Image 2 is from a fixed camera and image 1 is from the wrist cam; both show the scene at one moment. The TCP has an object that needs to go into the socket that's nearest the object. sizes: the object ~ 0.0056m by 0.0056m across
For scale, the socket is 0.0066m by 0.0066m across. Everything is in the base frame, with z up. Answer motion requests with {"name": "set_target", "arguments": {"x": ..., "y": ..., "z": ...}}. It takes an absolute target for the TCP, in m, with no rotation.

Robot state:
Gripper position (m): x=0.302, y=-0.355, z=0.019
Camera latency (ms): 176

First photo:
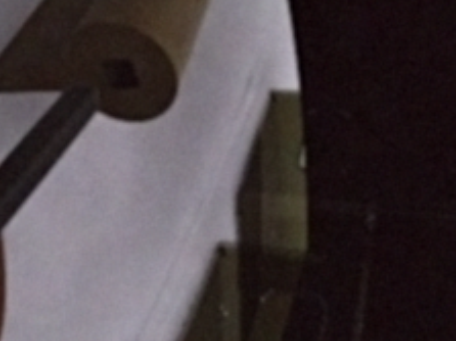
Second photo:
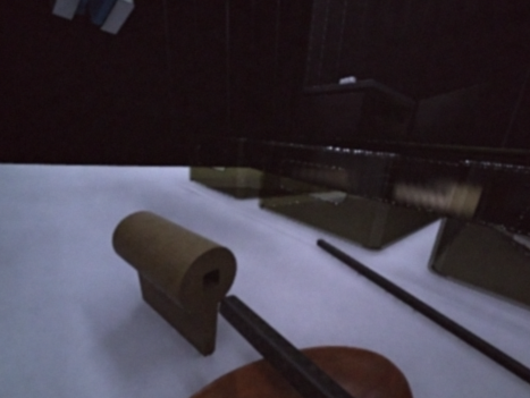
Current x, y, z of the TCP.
x=0.302, y=-0.355, z=0.019
